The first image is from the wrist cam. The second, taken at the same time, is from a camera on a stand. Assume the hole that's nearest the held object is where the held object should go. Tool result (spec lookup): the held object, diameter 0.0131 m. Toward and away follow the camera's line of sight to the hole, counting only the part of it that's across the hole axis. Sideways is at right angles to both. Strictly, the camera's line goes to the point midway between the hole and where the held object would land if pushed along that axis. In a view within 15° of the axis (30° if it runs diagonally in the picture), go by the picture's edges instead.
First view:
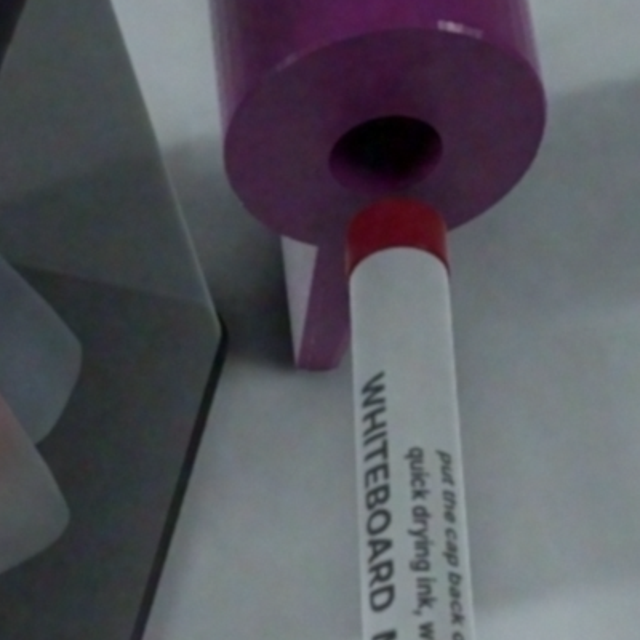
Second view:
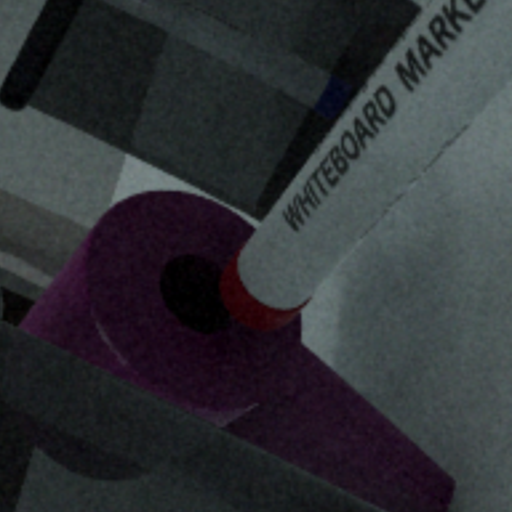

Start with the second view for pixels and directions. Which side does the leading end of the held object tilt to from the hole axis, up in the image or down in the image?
Down
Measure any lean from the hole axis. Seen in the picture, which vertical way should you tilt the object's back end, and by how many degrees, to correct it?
Down, 6°
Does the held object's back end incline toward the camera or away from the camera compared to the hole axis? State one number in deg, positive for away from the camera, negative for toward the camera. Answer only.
-8
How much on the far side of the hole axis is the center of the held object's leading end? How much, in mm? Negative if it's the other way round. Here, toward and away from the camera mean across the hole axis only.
+3.7
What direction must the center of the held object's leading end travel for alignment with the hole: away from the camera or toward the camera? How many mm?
3.7 mm toward
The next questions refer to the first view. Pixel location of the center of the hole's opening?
[385, 157]
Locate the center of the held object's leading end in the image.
[396, 235]
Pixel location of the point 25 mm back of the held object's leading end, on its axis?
[405, 402]
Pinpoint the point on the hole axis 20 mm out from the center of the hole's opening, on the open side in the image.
[406, 307]
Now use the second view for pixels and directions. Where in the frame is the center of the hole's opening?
[200, 293]
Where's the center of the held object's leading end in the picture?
[258, 294]
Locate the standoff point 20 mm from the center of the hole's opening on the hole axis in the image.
[267, 231]
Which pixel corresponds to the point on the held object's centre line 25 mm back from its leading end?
[326, 212]
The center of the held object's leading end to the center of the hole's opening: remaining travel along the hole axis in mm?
6.0 mm
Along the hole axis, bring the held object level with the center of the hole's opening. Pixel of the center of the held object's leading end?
[238, 310]
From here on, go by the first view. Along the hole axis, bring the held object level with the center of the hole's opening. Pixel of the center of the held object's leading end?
[390, 193]
